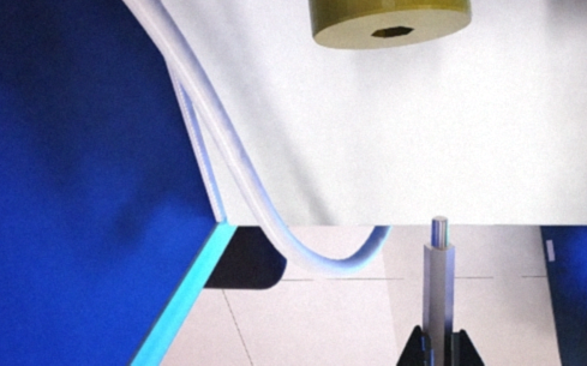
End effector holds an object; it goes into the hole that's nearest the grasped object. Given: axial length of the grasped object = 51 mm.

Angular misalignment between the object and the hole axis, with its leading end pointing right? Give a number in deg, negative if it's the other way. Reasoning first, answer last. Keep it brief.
Leading end at (440, 217)
20 mm back along its center line: (437, 324)
If it were straight, that would be at (453, 330)
The difference has a component of 14.8 px left
At about 5.58 px/mm, that's 14.8 / 5.58 = 2.7 mm
Its tail end leans asin(2.7 / 20) = 8° that way, so its leading end points right
Answer: 8
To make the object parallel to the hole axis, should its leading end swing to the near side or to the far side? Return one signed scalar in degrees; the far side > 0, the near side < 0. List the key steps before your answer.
If it were straight, the object would be seen about 100° from end-on
It's seen about 107° from end-on
Its tail end leans 107 - 100 = 7° to the far side, so its leading end points to the near side
Answer: 7
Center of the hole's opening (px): (392, 32)
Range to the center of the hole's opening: 8.9 cm
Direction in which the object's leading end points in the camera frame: [0.01, -0.99, -0.11]
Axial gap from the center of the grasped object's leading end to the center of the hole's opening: 34.3 mm
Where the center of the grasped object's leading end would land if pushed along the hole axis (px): (417, 28)
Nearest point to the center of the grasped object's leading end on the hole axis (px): (414, 219)
